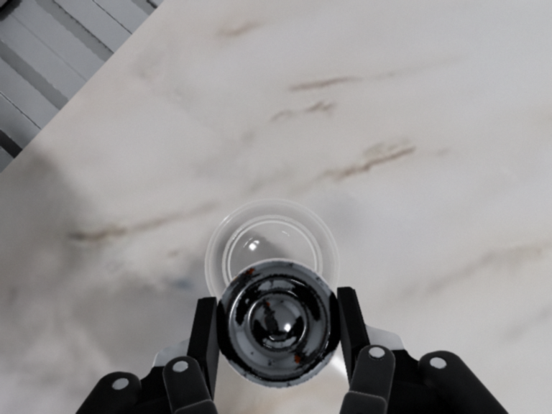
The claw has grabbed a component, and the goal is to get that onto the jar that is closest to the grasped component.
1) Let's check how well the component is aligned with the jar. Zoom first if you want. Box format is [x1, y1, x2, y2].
[150, 114, 450, 414]
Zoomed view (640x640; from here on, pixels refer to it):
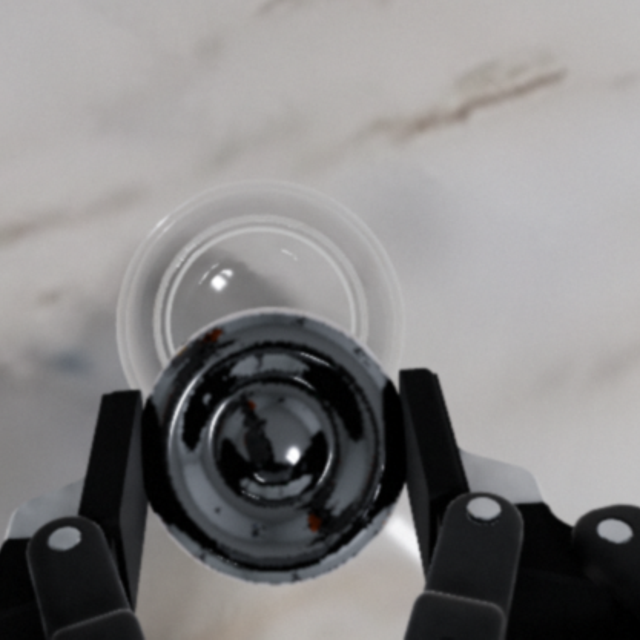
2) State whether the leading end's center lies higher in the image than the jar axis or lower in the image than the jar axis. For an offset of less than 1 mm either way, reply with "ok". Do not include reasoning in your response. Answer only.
Lower
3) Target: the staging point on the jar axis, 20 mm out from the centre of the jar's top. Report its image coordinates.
[261, 320]
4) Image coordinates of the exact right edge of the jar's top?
[367, 321]
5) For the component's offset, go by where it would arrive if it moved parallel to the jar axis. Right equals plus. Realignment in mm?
-2.5 mm
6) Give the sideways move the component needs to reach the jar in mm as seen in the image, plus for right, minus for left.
-2.5 mm
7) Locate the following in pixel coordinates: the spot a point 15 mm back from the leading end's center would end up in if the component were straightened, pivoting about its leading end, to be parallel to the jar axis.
[274, 448]
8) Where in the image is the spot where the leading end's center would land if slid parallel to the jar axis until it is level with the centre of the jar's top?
[272, 428]
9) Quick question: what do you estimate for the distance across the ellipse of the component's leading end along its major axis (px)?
270 px
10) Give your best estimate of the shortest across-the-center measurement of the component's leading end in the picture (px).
262 px
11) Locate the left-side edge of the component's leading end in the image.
[141, 439]
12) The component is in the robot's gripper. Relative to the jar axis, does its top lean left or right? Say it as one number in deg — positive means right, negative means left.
-1
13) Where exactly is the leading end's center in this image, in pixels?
[273, 439]
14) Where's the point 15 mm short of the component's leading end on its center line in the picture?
[273, 447]
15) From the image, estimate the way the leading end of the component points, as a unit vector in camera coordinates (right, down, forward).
[0.00, 0.13, 0.99]
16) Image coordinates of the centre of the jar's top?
[261, 321]
